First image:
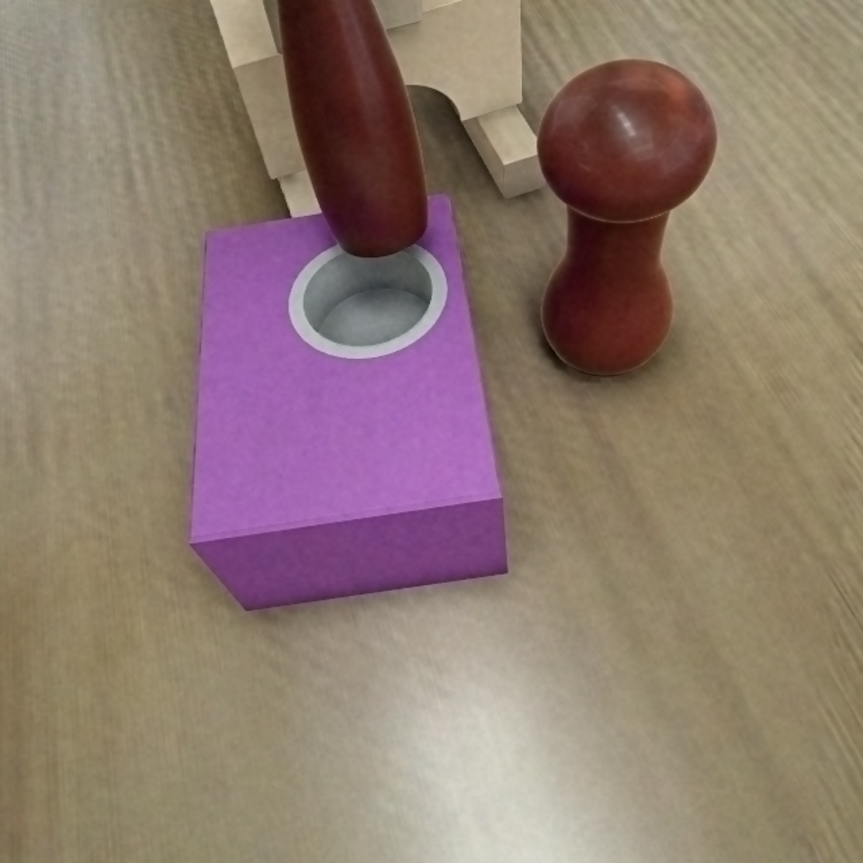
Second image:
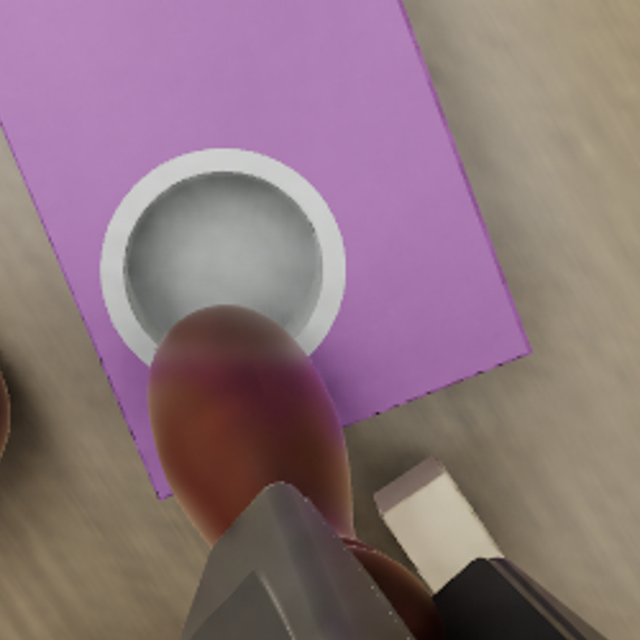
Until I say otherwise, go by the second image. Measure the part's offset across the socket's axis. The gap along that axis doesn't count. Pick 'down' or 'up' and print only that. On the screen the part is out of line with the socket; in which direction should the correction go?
up

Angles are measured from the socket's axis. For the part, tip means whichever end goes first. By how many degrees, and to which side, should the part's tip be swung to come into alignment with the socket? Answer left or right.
7 degrees, right

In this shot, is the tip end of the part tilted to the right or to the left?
It's tilted to the left.

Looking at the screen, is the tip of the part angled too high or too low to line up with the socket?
Too high

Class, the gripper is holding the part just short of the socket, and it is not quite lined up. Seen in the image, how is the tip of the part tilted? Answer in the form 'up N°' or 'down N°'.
up 9°

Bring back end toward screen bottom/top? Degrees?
Toward screen top, 9°
